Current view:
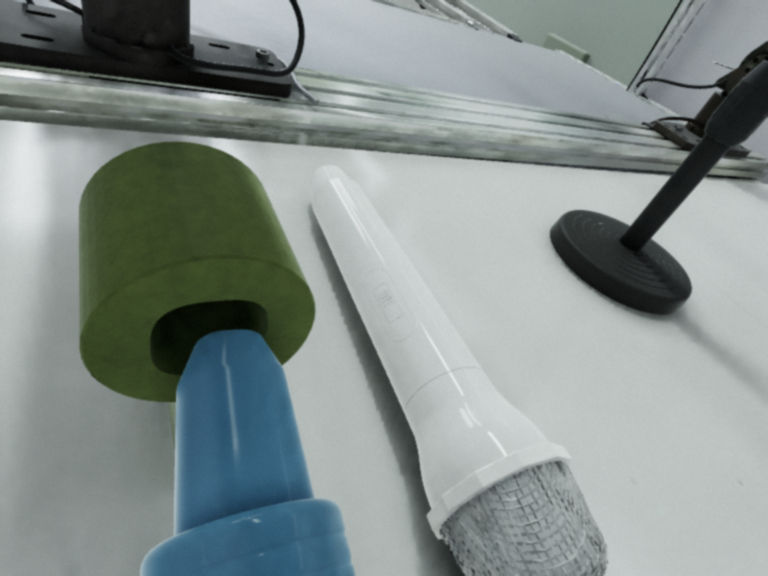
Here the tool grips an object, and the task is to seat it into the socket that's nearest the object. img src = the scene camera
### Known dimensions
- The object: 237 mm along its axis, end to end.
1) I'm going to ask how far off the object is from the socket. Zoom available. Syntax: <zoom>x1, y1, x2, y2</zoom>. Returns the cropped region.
<zoom>60, 206, 430, 576</zoom>
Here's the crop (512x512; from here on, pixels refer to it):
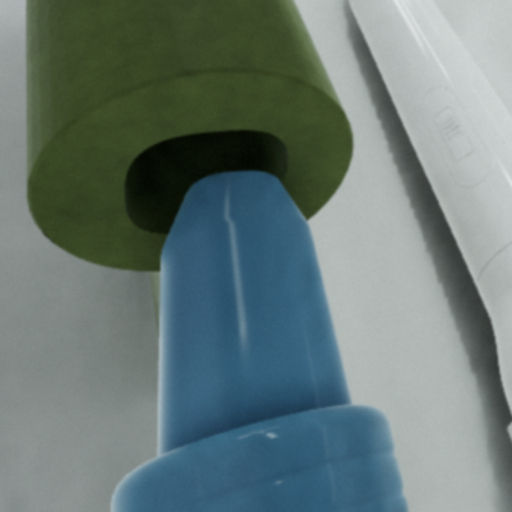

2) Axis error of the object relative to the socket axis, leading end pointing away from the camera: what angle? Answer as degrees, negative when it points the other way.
-8

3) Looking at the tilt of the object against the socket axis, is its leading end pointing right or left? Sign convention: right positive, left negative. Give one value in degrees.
7
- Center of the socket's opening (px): [210, 184]
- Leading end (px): [232, 197]
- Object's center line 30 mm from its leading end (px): [254, 401]
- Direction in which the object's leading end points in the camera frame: [-0.28, -0.81, 0.52]
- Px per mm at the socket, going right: 6.9
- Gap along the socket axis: 0.33 cm
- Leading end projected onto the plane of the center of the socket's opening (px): [228, 181]
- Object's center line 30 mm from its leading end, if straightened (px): [281, 382]
